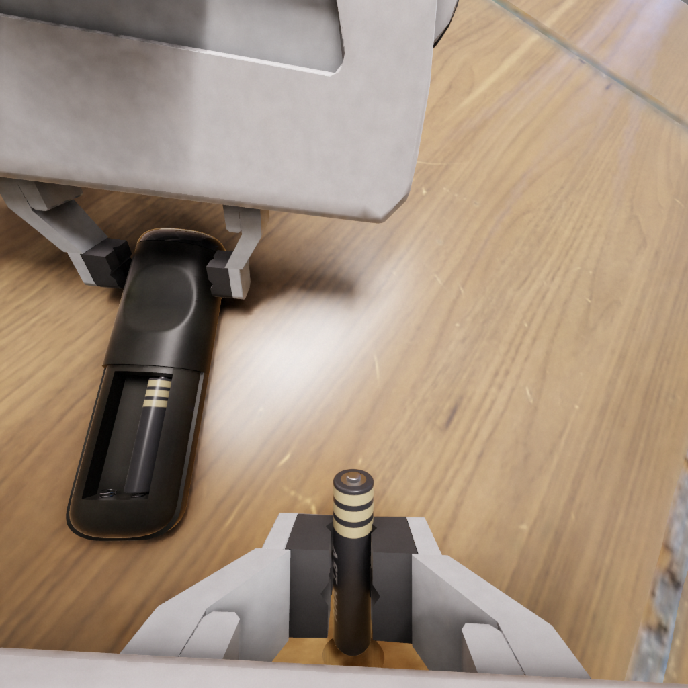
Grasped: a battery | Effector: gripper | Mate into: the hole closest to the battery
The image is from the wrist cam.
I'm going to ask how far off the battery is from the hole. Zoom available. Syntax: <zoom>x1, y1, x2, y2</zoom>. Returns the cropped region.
<zoom>200, 378, 510, 688</zoom>
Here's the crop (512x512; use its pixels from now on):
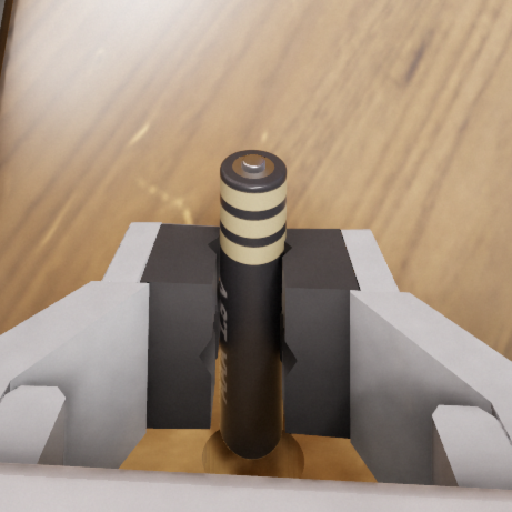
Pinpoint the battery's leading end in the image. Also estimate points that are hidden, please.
[251, 423]
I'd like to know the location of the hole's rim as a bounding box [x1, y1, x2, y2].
[202, 421, 304, 498]
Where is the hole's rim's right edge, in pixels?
[304, 458]
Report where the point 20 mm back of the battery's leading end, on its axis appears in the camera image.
[252, 309]
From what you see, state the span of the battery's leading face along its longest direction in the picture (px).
71
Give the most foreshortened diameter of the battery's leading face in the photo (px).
63
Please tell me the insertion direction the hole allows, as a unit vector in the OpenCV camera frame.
[-0.02, 0.96, -0.29]
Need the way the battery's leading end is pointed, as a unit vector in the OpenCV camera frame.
[0.00, 1.00, 0.10]
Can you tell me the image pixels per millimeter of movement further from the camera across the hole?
4.8
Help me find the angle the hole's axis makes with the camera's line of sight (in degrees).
59
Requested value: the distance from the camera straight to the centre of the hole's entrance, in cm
11.0 cm
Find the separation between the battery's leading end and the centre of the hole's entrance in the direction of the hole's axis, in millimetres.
3.9
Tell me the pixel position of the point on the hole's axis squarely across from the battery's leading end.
[253, 425]
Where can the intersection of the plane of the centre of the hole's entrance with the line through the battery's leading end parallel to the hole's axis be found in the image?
[250, 454]
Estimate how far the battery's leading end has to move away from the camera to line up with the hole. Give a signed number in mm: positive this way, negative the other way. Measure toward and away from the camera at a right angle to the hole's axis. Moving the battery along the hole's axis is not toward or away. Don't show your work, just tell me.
-0.3
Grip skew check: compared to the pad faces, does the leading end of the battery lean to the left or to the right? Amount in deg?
0 degrees
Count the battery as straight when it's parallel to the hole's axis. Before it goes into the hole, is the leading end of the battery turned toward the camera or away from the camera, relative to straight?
away
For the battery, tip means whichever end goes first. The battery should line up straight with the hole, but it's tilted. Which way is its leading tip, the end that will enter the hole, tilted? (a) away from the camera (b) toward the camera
a
